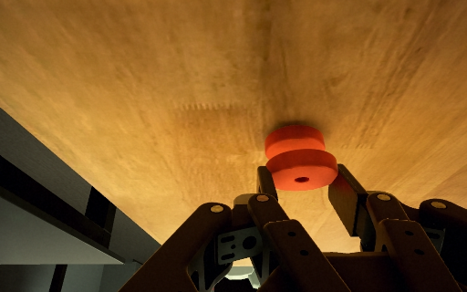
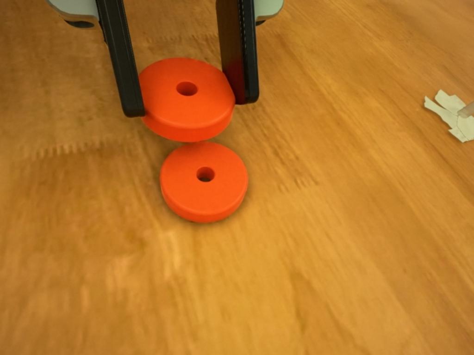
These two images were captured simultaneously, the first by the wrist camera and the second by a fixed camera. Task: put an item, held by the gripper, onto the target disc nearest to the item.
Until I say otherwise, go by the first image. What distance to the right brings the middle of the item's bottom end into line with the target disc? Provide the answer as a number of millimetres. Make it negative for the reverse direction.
-2.2

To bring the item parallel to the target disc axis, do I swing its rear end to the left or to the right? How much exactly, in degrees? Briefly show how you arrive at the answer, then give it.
Leading end at [300, 163]
10 mm back along its center line: [302, 180]
If it were straight, that would be at [302, 180]
The difference has a component of 0.0 px to the left
At about 1.94 px/mm, that's 0.0 / 1.94 = 0.0 mm
Its rear end leans asin(0.0 / 10) = 0° that way
So: 0°

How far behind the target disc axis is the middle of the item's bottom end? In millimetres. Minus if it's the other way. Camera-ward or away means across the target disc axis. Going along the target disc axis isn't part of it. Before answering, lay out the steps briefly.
The first image: leading end at [300, 163], target disc at [295, 153]
The second image: leading end at [186, 106], target disc at [205, 173]
Let g be the gap along the axis, d the offset away from the first image's camera, and s the offset to the right in the first image
s ≈ 2.2 mm
In the first image it looks 5.7 mm out along the axis: 0.88 g + 0.47 d = 5.7
In the second image it looks 26.1 mm out along the axis: 0.55 g - 0.69 d + 0.47 s = 26.1
Solving: g = 18.2 mm, d = -21.9 mm
So: -21.9

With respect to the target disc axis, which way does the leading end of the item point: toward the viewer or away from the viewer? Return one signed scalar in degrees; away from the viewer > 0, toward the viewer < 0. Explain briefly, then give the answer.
Leading end at [300, 163]
10 mm back along its center line: [302, 180]
If it were straight, that would be at [302, 180]
The difference has a component of 0.3 px away from the viewer
At about 0.75 px/mm, that's 0.3 / 0.75 = 0.4 mm
Its rear end leans asin(0.4 / 10) = 2° that way, so its leading end points toward the viewer
So: -2

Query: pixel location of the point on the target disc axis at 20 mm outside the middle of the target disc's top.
[298, 182]

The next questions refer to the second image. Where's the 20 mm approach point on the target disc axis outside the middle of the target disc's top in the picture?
[208, 143]

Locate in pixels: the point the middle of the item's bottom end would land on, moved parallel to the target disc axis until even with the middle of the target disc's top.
[186, 136]

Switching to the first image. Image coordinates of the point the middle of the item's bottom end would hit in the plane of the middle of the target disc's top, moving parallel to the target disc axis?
[296, 135]
